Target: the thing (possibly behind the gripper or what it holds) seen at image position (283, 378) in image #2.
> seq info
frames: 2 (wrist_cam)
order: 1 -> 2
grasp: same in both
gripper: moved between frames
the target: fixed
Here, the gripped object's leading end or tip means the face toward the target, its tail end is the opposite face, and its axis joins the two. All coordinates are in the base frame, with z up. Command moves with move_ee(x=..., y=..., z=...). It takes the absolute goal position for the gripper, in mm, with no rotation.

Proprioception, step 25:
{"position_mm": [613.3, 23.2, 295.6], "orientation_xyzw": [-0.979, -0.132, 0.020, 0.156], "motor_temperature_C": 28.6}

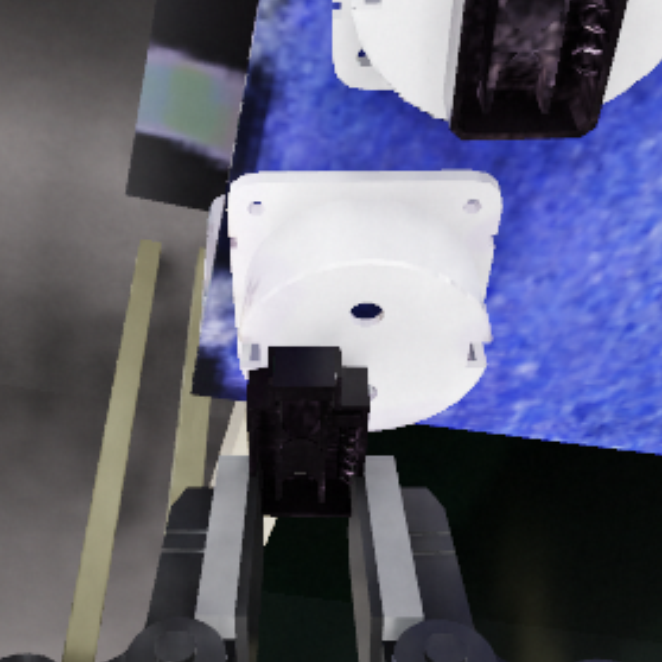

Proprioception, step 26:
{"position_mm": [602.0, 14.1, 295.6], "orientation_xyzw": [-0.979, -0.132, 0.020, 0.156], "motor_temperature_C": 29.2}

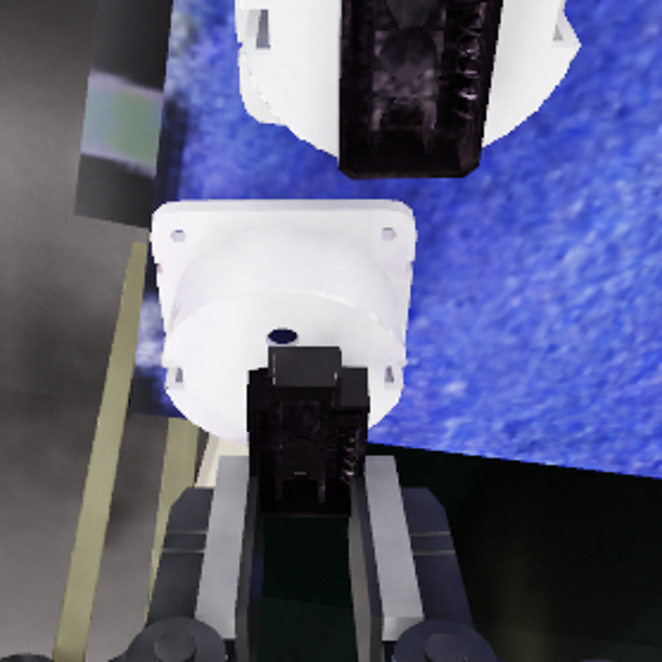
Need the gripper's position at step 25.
[613.3, 23.2, 295.6]
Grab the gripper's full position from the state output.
[602.0, 14.1, 295.6]
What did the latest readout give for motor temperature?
29.2 C
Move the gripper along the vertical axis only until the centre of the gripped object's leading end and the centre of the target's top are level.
move_ee(x=602.0, y=14.1, z=283.4)
